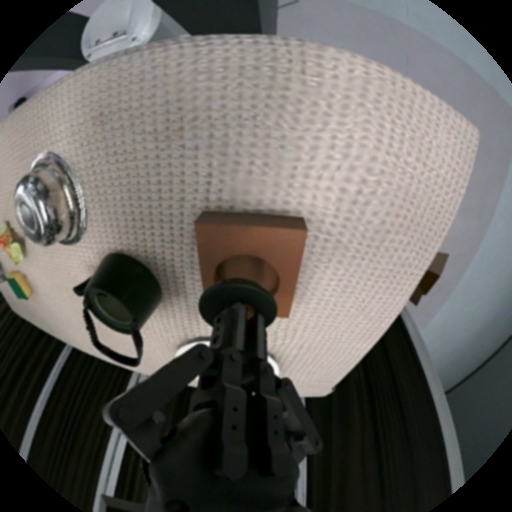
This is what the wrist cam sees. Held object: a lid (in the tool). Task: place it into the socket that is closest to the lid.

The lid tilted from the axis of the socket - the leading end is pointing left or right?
left
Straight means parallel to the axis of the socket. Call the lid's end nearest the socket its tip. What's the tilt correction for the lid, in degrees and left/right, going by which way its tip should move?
3° right
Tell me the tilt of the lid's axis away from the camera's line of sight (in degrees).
47°
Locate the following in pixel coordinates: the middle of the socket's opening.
(246, 282)
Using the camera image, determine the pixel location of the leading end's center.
(238, 300)
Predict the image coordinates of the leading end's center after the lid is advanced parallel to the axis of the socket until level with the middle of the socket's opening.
(242, 277)
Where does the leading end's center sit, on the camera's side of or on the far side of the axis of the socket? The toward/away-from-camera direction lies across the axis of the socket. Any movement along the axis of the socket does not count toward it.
camera's side
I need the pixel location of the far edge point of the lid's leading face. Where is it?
(235, 319)
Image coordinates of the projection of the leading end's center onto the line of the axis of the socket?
(242, 306)
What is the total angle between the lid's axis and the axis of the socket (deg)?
4°
